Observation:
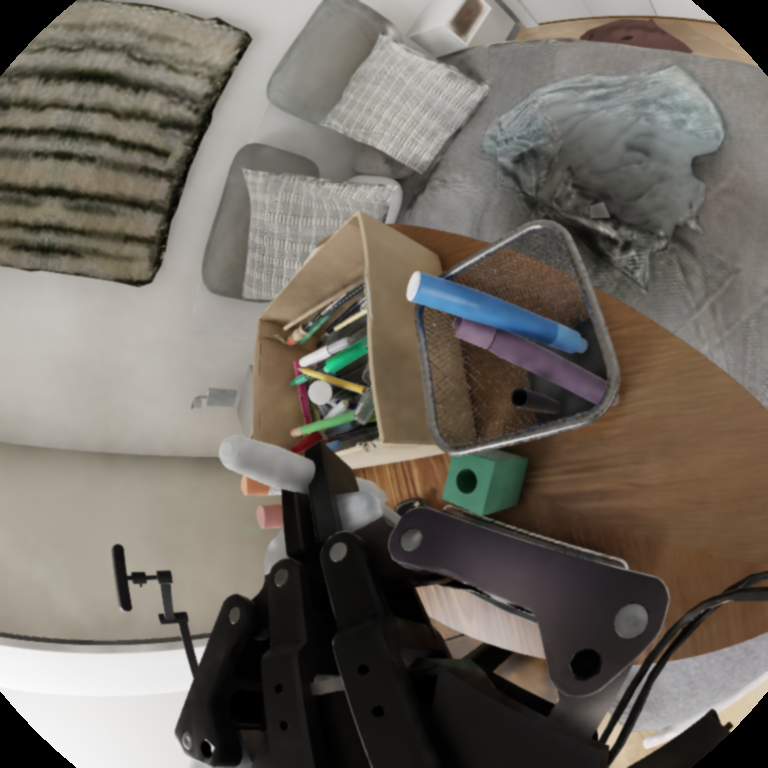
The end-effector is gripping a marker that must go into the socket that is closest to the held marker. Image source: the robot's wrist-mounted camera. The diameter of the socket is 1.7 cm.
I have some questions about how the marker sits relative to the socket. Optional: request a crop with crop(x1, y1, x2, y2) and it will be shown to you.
crop(310, 420, 510, 620)
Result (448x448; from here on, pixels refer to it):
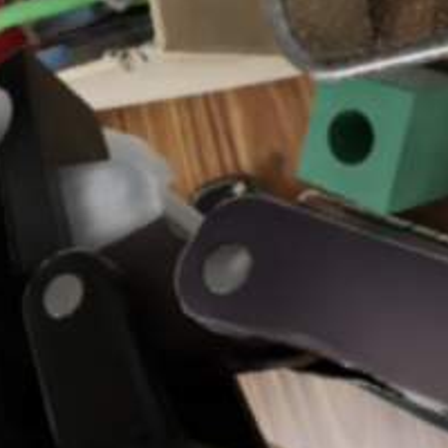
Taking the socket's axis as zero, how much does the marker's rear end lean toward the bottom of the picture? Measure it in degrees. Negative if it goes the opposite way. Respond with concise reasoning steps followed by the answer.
Leading end at [170, 178]
10 mm back along its center line: [154, 173]
If it were straight, that would be at [136, 181]
The difference has a component of 6.2 px toward the top of the picture
At about 4.46 px/mm, that's 6.2 / 4.46 = 1.4 mm
Its rear end leans asin(1.4 / 10) = 8° that way, so its leading end points toward the bottom of the picture
Final answer: -8
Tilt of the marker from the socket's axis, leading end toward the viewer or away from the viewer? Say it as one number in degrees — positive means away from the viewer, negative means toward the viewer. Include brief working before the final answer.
If it were straight, the marker would be seen about 49° from end-on
It's seen about 21° from end-on
Its rear end leans 49 - 21 = 28° toward the viewer, so its leading end points away from the viewer
Final answer: 28
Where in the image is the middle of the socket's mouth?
[350, 137]
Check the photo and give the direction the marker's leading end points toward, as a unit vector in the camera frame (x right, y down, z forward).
[0.35, 0.40, 0.85]
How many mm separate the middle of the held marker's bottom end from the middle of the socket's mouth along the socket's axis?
71.9 mm
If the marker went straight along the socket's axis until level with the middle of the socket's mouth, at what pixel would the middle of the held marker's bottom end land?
[349, 153]
